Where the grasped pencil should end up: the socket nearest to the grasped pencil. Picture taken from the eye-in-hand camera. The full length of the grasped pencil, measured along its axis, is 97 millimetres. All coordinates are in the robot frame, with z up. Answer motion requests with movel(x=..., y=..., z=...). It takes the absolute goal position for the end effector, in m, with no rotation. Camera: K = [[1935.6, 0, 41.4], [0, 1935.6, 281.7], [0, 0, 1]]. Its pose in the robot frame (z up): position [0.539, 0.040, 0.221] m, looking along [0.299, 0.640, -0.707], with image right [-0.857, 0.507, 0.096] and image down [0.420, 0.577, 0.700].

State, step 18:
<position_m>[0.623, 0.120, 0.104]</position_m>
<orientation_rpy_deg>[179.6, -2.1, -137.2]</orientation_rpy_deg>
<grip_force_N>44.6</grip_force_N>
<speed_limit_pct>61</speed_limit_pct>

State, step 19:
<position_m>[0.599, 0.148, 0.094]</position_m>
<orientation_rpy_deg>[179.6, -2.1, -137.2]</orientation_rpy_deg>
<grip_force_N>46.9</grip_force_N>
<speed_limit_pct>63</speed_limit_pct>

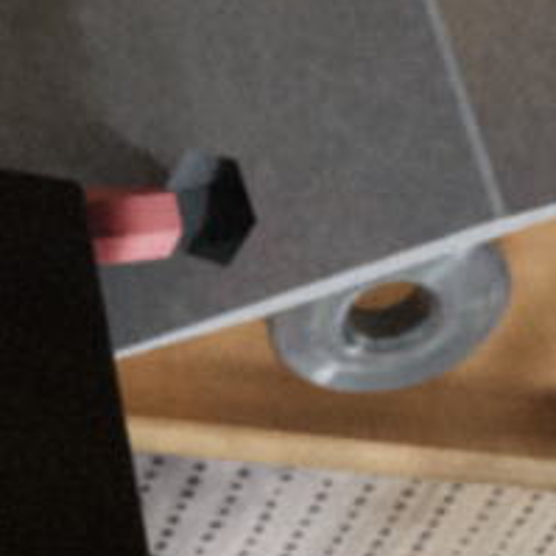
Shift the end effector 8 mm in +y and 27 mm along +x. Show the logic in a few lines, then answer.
Now at [0.599, 0.148, 0.094]
Move by [0.027, 0.008, 0.000]
x: 0.599 + 0.027 = 0.626
y: 0.148 + 0.008 = 0.156
z: 0.094 + 0.000 = 0.094
Answer: movel(x=0.626, y=0.156, z=0.094)
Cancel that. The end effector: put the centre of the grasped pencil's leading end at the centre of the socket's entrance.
movel(x=0.594, y=0.148, z=0.095)
